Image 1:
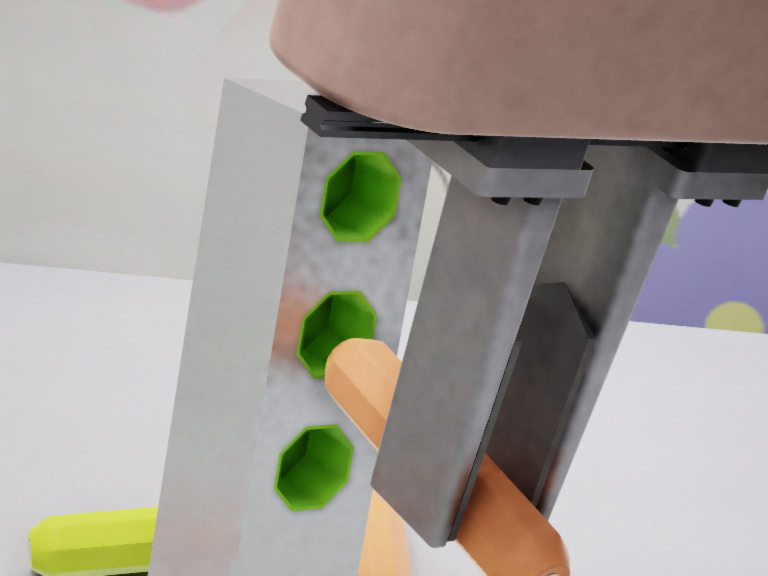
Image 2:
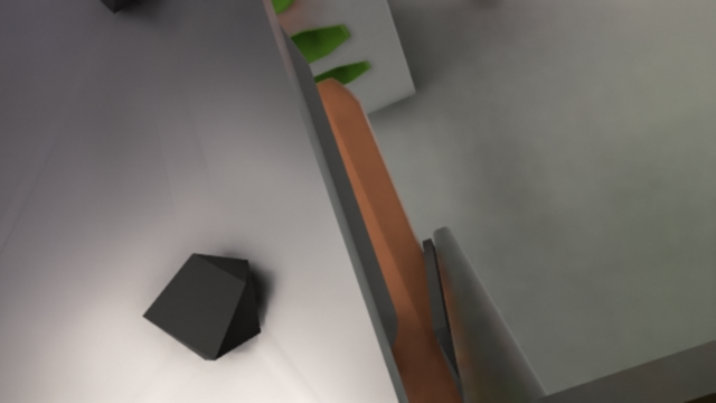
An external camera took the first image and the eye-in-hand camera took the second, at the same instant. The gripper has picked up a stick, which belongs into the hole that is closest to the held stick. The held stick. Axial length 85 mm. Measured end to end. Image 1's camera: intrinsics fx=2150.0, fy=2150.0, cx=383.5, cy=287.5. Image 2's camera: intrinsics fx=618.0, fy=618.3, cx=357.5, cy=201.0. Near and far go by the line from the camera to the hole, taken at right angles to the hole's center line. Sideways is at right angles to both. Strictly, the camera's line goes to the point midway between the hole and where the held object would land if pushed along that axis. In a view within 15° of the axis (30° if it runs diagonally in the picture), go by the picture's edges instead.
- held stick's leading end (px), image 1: (346,357)
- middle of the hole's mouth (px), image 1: (337,334)
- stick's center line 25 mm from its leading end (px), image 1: (401,419)
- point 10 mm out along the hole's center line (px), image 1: (361,348)
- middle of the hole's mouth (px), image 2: (294,53)
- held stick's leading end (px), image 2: (306,88)
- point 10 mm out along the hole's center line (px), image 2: (314,102)
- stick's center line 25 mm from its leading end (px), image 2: (356,202)
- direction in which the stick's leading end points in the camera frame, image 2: [-0.39, -0.89, -0.23]
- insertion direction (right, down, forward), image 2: [-0.37, -0.93, 0.02]
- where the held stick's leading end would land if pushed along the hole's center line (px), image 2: (295,59)
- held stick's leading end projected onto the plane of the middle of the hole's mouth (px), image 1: (331,348)
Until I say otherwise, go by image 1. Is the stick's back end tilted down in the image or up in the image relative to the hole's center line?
down
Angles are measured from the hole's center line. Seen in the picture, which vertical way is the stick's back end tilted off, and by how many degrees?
Down, 13.3°
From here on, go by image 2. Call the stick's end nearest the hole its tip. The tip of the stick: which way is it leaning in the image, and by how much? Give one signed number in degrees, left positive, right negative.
1.6°
